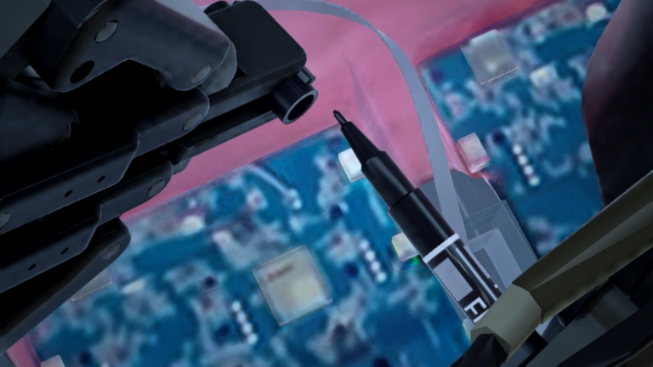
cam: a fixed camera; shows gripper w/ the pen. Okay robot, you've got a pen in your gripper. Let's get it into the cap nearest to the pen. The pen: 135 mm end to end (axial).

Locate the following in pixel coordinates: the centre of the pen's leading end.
(334, 110)

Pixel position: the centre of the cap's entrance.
(300, 107)

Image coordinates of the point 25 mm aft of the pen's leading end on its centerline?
(399, 195)

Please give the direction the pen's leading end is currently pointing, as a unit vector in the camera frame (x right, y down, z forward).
[-0.61, -0.79, 0.10]

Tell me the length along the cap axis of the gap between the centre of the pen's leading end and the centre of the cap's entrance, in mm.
4.1

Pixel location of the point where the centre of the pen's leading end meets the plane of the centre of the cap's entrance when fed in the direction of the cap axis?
(322, 98)

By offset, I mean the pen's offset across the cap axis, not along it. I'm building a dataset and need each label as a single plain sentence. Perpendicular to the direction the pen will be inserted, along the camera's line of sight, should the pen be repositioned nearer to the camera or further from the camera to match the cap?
It should be repositioned nearer to the camera.

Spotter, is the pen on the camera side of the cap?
No

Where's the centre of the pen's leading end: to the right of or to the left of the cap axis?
right

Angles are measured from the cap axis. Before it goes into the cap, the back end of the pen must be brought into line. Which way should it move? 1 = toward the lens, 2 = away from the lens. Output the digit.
1

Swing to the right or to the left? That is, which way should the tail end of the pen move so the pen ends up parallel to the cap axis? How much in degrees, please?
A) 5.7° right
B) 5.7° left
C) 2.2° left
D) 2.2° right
A

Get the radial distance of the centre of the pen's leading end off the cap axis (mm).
8.3
